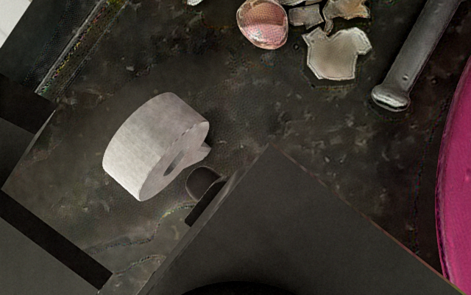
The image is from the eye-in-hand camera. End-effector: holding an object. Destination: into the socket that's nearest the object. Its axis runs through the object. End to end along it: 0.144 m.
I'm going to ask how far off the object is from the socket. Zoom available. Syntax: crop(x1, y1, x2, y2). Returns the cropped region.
crop(150, 110, 250, 210)
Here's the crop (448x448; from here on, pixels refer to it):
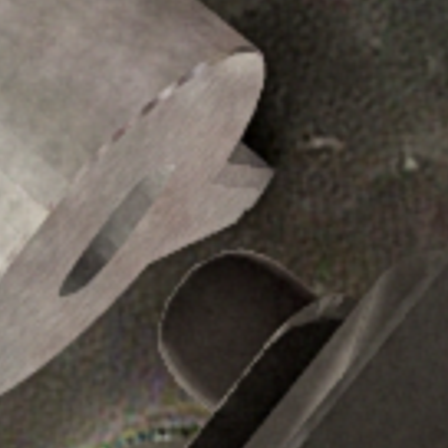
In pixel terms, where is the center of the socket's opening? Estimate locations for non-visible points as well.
x=116, y=230
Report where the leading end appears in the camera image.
x=183, y=283
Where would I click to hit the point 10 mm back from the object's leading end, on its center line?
x=244, y=336
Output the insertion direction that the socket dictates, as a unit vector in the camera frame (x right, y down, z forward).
[-0.77, -0.63, 0.12]
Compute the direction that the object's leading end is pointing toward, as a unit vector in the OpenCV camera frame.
[-0.76, -0.63, 0.14]
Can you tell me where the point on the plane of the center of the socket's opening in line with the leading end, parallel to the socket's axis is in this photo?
x=112, y=222
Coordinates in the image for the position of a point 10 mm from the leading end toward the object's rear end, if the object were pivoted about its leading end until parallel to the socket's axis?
x=245, y=336
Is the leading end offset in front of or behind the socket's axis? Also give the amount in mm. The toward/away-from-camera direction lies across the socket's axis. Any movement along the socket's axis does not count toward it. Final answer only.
In front, 4.5 mm
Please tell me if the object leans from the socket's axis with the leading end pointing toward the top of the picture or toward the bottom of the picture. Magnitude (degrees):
0 degrees
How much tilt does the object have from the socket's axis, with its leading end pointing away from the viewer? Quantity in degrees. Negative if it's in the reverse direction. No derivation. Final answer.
1
